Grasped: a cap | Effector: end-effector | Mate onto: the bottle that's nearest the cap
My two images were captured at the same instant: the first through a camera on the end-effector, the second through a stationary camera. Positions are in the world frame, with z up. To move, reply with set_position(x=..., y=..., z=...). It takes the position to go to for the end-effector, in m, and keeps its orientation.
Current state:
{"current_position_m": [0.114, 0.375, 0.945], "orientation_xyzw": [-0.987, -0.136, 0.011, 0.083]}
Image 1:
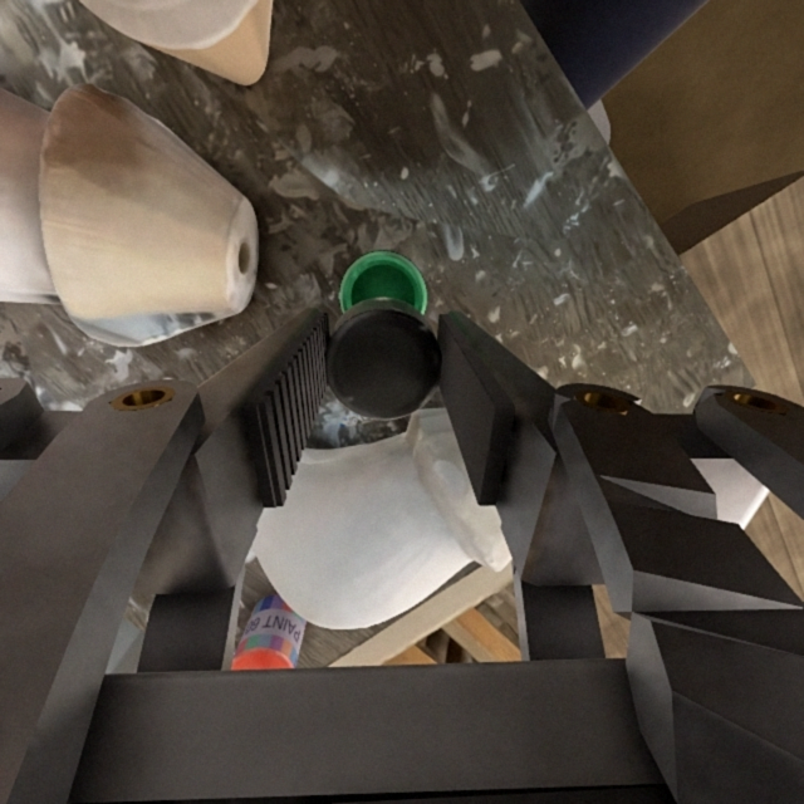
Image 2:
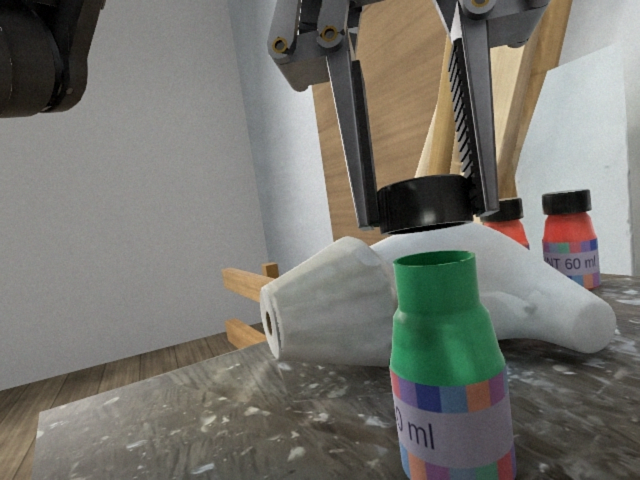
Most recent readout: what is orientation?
[-0.987, -0.136, 0.011, 0.083]
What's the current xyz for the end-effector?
[0.114, 0.375, 0.945]
